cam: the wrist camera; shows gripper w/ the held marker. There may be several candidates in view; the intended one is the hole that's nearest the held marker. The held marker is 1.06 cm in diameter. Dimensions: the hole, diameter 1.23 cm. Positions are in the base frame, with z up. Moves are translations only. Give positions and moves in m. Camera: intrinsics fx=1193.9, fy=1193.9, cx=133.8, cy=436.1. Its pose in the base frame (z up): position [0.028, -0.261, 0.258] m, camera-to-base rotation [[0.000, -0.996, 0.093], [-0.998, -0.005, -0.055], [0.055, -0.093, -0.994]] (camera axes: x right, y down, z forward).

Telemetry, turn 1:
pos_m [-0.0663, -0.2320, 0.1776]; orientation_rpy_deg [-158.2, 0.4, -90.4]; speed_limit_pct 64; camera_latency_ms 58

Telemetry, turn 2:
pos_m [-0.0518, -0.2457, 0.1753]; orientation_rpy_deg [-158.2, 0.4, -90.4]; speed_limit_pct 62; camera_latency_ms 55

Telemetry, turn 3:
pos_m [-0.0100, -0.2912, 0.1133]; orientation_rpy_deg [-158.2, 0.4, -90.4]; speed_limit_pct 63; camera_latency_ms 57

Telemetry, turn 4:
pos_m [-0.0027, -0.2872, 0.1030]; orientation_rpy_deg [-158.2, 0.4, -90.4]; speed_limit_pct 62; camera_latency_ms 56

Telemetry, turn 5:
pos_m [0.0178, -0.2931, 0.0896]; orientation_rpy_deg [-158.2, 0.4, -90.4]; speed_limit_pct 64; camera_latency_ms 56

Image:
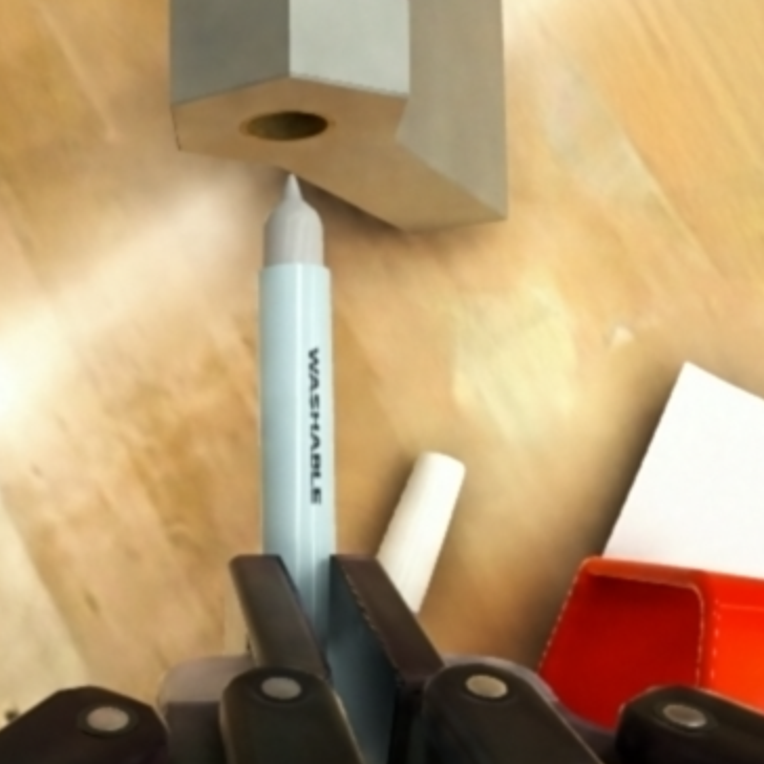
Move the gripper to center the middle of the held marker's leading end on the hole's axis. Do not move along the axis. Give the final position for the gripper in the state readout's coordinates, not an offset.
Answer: [0.0178, -0.2934, 0.0855]
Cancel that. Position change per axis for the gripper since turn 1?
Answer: [0.0841, -0.0611, -0.0880]
